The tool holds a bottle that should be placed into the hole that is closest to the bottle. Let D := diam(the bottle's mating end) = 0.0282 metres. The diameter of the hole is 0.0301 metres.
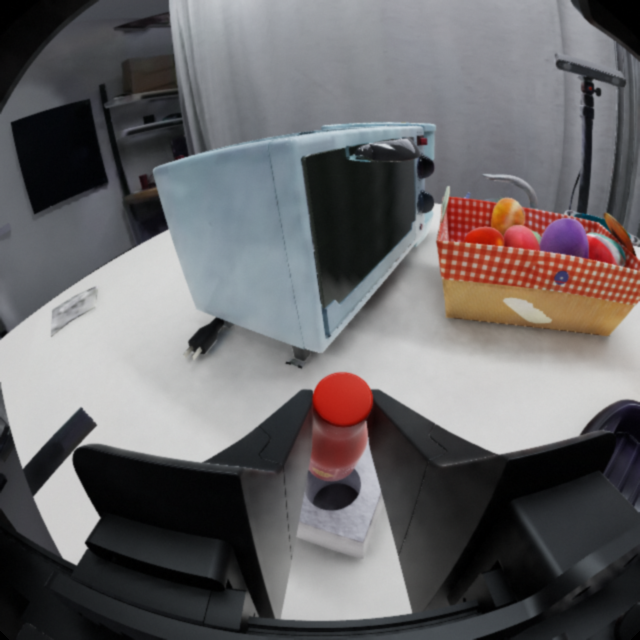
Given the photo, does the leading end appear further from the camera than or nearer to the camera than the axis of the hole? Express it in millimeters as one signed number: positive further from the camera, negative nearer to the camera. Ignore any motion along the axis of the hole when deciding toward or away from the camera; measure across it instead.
14
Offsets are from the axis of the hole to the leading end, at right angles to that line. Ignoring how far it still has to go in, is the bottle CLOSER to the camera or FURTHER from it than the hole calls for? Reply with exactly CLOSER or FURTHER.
FURTHER
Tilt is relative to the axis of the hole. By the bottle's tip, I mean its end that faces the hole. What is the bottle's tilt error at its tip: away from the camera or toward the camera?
The tip is off by 17° away from the camera.
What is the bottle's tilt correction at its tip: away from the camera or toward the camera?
The tip needs 17° toward the camera.
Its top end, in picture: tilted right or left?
right
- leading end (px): (331, 457)
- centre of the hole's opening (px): (332, 484)
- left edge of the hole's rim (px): (304, 489)
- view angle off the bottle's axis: 13°
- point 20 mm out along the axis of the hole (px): (328, 468)
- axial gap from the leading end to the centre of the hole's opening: 5 mm
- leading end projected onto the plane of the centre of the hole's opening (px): (331, 461)
